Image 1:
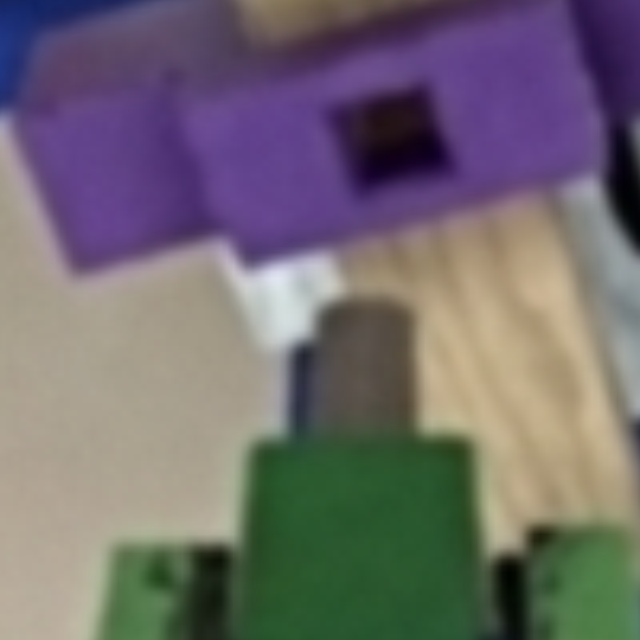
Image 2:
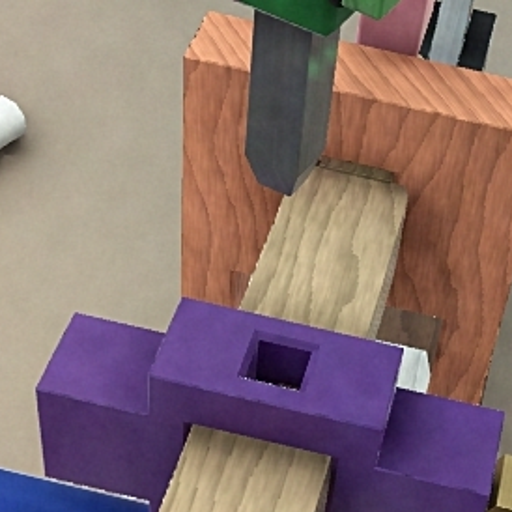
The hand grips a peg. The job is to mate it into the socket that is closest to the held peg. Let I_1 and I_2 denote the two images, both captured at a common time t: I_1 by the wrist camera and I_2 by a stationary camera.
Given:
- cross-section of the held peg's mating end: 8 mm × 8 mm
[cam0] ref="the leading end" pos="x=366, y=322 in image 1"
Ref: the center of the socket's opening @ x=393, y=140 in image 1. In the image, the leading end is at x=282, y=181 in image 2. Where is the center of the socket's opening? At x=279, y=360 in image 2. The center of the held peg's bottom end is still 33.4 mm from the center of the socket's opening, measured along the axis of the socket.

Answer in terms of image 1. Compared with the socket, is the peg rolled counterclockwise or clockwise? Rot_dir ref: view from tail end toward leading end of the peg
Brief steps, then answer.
Across its leading end, its midline runs from x=329, y=323 to x=403, y=321
Matched to the socket, that would run from x=330, y=332 to x=402, y=312
So it's rolled about 16° clockwise
=> clockwise
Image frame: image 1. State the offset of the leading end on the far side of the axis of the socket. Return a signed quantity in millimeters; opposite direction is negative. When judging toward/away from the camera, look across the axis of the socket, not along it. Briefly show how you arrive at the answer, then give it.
Image 1: leading end at x=366, y=322, socket at x=393, y=140
Image 2: leading end at x=282, y=181, socket at x=279, y=360
Let g be the gap along the axis, d the offset away from image 1's camera, and s the offset to the right in image 1
s ≈ -2.1 mm
In image 1 it looks 14.3 mm out along the axis: 0.43 g + 0.9 d + 0.01 s = 14.3
In image 2 it looks 23.8 mm out along the axis: 0.69 g - 0.64 d - 0.34 s = 23.8
Solving: g = 33.4 mm, d = -0.1 mm
=> -0.1
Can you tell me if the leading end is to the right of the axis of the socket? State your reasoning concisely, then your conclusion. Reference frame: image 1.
Leading end at x=366, y=322, socket at x=393, y=140
Gap along the axis ≈ 33.4 mm
Pushed straight in, it lands at x=370, y=140
Its miss has a component of 23.2 px left
Scale that way ≈ 10.99 px/mm
Offset = 23.2 / 10.99 = 2.1 mm
=> no
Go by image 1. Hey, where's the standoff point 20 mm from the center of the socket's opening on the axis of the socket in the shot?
x=393, y=243
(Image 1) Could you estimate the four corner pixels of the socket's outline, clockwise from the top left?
x=329, y=110, x=427, y=82, x=457, y=171, x=360, y=198
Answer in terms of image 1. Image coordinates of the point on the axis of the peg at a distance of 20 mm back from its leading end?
x=365, y=459
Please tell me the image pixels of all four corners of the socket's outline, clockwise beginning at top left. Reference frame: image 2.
x=257, y=332, x=315, y=346, x=301, y=388, x=241, y=374
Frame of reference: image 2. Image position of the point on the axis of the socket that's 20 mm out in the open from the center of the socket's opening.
x=288, y=262
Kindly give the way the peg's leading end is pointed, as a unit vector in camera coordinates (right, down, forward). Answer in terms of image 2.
[-0.13, 0.64, 0.76]
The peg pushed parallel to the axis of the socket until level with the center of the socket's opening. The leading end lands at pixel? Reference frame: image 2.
x=267, y=354
